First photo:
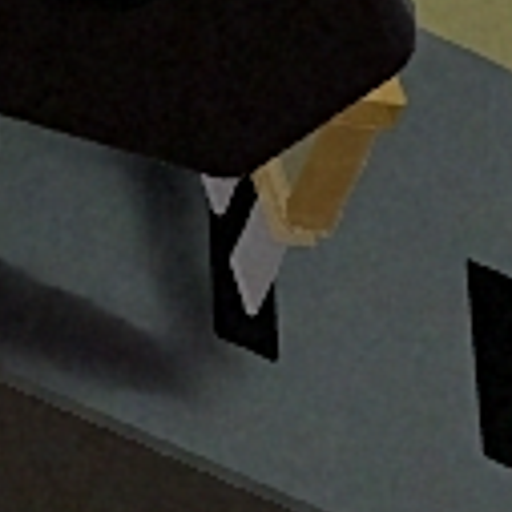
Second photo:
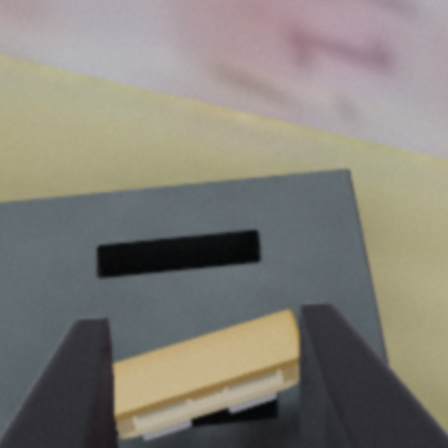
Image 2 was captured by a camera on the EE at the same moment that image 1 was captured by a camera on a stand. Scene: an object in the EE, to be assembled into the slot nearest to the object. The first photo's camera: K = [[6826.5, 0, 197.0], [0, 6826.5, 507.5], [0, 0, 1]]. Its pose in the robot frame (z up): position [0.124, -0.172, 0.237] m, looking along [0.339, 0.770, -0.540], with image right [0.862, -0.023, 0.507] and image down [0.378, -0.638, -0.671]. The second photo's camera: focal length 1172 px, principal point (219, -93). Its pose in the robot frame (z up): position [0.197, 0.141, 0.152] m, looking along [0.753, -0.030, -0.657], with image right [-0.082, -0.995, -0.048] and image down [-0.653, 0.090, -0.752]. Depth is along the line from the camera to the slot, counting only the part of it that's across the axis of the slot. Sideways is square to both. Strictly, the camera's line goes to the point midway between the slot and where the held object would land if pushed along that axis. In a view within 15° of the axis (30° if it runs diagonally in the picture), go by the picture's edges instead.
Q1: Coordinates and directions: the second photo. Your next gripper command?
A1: Tilt the object's upper end 11° to the far side, pivoting on its lower end. Twist it 11° clockwise, as seen from its upper end. Move the object 2.1 mm left and 2.3 mm to the far side. Then push it straight in.
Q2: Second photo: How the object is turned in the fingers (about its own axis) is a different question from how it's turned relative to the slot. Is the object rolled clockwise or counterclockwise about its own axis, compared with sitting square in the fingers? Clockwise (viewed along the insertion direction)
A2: counterclockwise
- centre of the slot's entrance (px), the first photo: (242, 248)
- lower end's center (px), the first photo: (226, 238)
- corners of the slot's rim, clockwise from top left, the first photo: (205, 137), (268, 166), (279, 364), (213, 334)
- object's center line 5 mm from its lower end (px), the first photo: (255, 172)
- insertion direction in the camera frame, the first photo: [-0.51, 0.67, 0.54]
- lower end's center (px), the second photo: (210, 417)
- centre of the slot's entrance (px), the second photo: (188, 406)
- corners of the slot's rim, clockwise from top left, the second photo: (97, 395), (276, 377), (281, 417), (97, 436)
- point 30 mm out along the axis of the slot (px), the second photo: (165, 244)
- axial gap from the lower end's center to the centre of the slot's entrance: 1.7 mm
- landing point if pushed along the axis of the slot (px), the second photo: (211, 424)
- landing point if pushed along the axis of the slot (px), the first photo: (211, 257)
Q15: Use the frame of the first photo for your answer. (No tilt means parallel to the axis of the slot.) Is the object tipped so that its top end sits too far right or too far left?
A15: left
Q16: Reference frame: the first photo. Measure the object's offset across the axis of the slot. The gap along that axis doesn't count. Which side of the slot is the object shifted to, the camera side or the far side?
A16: The camera side, 2.9 mm.
